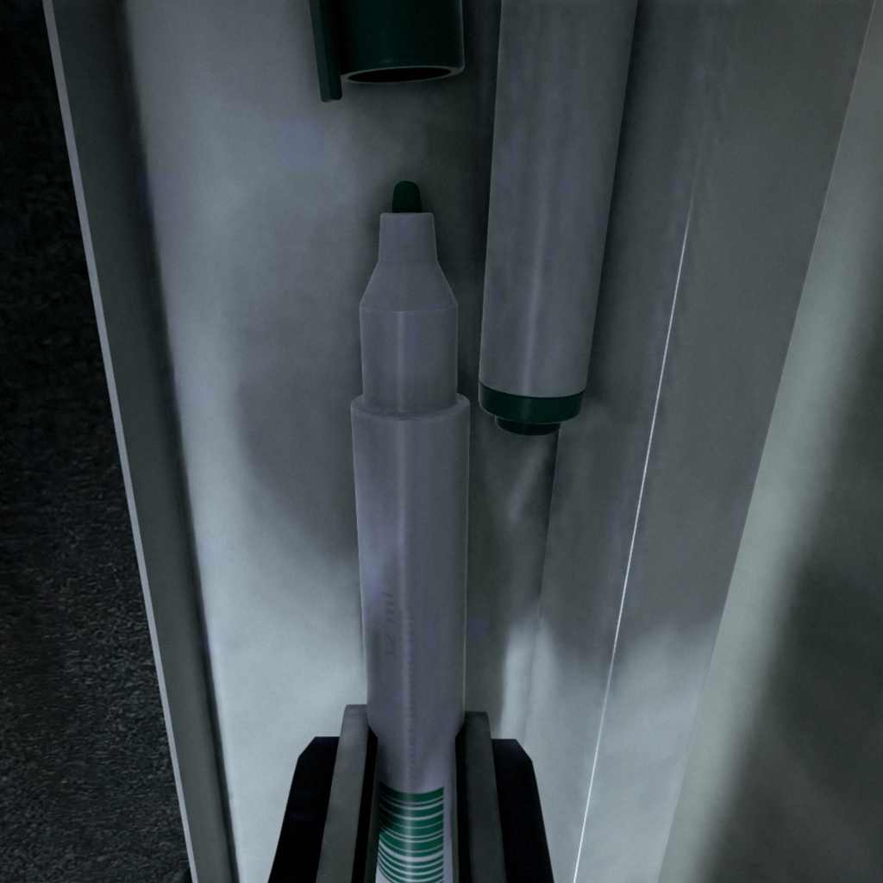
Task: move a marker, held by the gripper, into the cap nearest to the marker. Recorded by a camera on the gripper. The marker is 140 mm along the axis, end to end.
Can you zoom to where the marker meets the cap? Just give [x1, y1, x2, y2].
[120, 0, 570, 450]
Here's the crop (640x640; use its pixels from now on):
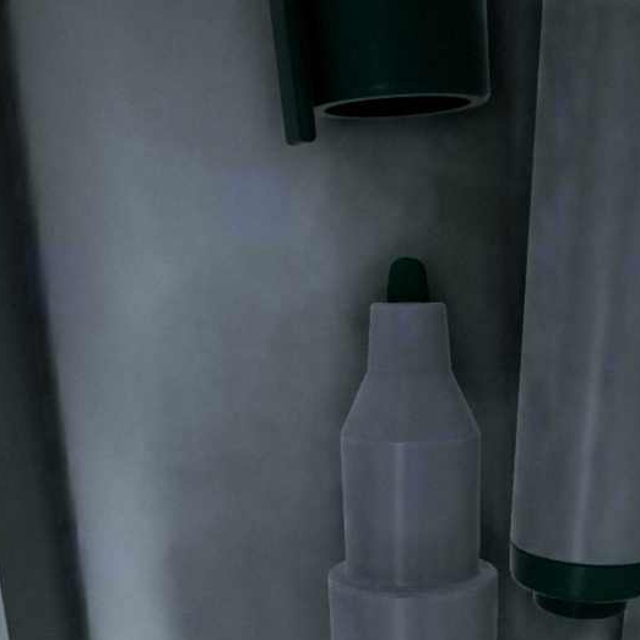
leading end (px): (407, 257)
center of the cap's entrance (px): (397, 107)
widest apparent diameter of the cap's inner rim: 146 px
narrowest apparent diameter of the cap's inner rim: 19 px
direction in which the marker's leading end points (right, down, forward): [0.00, -0.95, -0.32]
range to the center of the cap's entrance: 9.8 cm
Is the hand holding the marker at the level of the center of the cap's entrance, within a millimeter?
no
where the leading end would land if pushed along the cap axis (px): (394, 95)
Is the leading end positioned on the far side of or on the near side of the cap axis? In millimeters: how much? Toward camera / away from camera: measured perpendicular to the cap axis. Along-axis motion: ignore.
near side, 7.7 mm
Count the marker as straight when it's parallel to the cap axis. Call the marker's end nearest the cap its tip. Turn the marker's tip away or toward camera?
toward
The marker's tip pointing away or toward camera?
away
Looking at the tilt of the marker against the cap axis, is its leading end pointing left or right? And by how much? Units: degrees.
right, 4 deg
